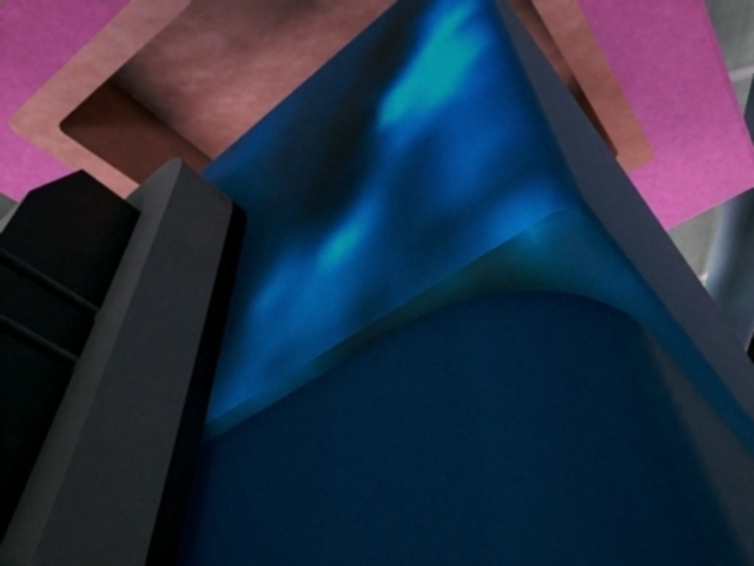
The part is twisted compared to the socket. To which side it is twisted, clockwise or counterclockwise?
Counterclockwise

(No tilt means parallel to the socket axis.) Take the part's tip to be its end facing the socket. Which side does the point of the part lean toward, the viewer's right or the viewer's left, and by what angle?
The viewer's right, 4°

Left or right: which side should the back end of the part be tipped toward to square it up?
Right

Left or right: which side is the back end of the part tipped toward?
Left

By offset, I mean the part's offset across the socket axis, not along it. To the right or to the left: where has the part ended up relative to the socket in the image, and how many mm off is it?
To the right, 2.5 mm

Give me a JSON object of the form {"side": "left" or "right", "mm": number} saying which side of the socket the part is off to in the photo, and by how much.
{"side": "right", "mm": 2.5}

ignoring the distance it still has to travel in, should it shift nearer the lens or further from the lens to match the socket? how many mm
nearer the lens, 1.6 mm

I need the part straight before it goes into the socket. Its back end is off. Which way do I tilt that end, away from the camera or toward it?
Away from the camera.
